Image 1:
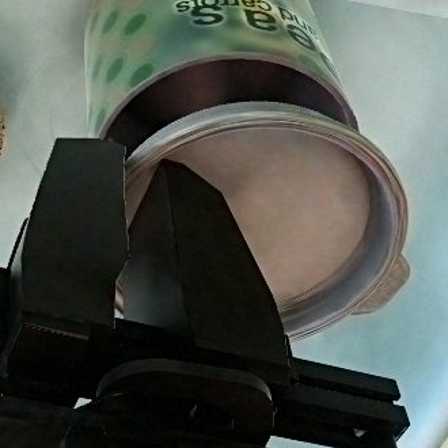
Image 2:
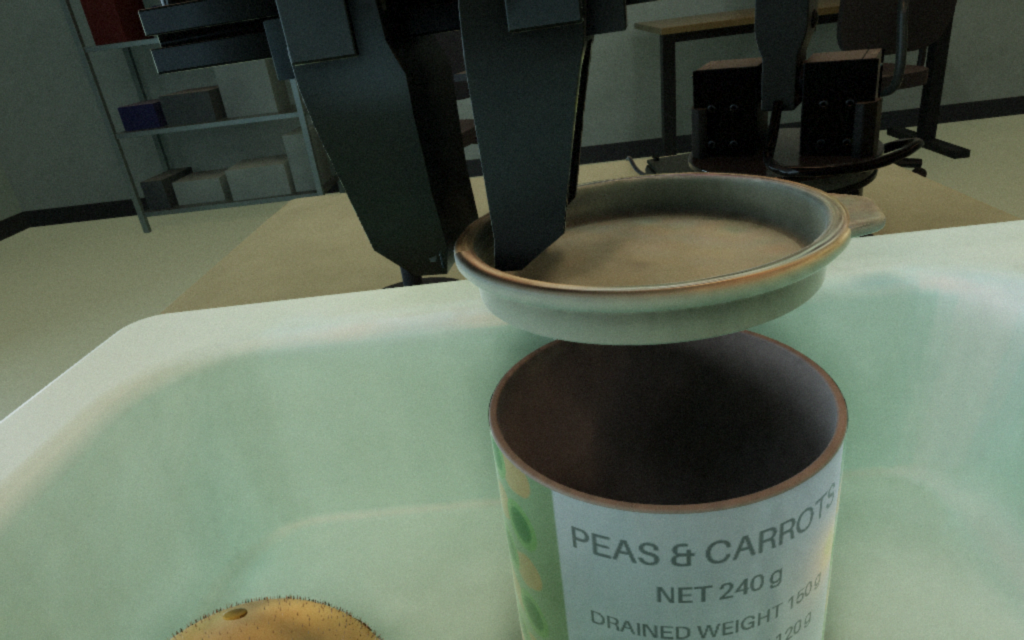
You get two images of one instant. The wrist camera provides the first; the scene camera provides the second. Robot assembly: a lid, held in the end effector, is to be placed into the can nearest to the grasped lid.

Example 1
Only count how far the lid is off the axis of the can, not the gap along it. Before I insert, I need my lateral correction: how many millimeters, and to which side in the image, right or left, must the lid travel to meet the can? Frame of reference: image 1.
1.4 mm, left

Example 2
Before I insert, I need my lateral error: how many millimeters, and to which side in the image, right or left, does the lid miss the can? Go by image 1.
1.4 mm, right

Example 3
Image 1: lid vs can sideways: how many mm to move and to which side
1.4 mm, left

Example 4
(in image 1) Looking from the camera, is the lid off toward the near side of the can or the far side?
Near side
